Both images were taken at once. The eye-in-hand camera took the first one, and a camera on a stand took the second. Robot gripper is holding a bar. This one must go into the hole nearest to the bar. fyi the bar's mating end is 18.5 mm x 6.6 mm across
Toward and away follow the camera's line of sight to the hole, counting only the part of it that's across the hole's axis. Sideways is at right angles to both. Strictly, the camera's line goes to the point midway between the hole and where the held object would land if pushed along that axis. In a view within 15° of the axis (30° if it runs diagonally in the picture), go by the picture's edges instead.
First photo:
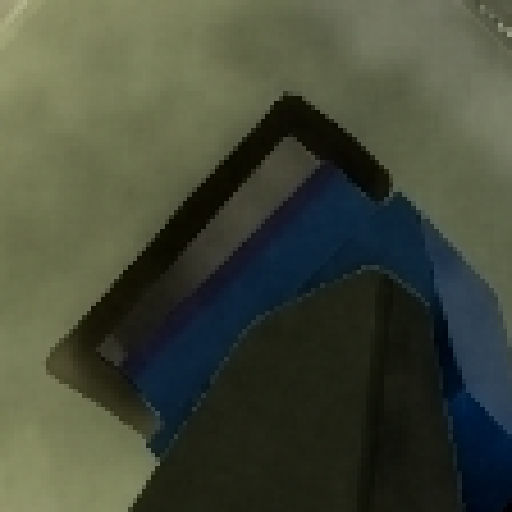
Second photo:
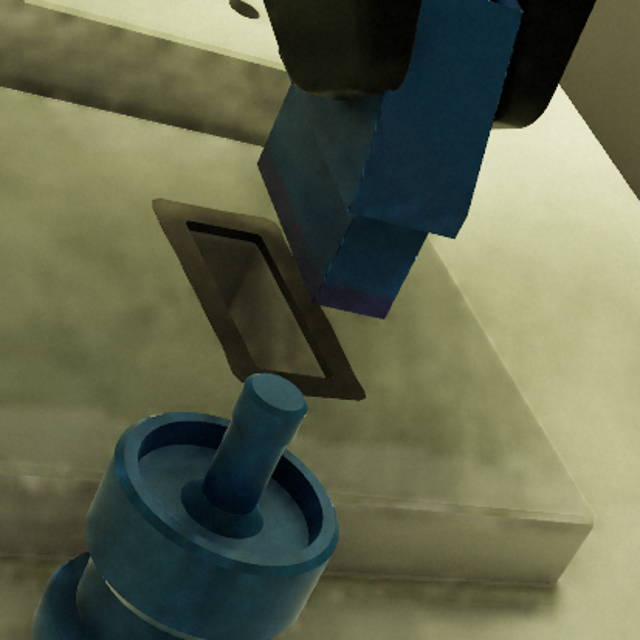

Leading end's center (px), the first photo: [252, 290]
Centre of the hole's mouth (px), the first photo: [226, 270]
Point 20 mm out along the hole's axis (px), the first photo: [355, 414]
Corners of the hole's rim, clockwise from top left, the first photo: [287, 132], [355, 191], [165, 406], [91, 352]
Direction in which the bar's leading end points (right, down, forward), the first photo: [-0.48, -0.32, 0.82]
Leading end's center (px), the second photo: [319, 240]
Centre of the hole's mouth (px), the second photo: [258, 298]
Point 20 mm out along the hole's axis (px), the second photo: [350, 95]
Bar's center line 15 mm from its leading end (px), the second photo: [392, 84]
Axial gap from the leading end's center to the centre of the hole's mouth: 7 mm
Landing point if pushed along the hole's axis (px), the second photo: [287, 308]
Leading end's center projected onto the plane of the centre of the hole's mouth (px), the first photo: [209, 243]
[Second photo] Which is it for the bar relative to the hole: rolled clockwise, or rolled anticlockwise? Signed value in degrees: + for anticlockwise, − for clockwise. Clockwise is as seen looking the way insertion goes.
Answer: -5
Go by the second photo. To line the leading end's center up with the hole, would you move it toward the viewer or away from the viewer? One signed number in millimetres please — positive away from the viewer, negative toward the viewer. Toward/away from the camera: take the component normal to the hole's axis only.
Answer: -1
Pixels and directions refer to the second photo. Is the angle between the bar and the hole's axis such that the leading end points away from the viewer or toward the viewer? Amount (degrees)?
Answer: 1° away
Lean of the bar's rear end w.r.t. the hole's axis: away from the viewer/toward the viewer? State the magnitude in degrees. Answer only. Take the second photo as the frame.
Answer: 1° toward
